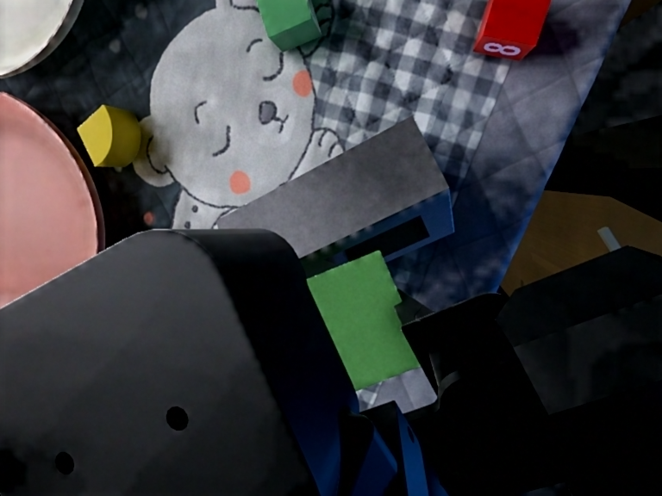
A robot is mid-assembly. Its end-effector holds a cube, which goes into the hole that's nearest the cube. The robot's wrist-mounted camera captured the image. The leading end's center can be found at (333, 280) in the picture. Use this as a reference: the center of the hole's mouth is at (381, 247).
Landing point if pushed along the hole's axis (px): (325, 259)
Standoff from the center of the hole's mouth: 11.3 mm
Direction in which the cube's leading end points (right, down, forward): [-0.35, -0.89, 0.28]

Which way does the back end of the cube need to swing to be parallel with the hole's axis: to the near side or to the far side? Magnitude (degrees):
0 deg
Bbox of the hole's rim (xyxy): [323, 215, 430, 270]

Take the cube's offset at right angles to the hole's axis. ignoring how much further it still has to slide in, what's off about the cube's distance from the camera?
it's too close

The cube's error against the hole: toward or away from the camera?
Toward

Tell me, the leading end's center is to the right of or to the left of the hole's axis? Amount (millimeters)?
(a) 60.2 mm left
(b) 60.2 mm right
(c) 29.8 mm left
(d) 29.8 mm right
c

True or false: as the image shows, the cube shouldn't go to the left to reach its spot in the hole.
True

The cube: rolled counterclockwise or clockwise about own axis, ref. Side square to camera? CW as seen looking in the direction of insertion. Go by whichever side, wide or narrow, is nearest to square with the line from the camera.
Counterclockwise
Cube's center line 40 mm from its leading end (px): (363, 359)
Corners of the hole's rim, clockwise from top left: (323, 259), (420, 215), (430, 236), (352, 270)

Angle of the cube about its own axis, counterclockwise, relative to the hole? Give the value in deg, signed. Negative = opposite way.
-13

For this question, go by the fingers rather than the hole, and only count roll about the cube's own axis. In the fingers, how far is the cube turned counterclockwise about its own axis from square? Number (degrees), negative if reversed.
-12
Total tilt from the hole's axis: 1 deg
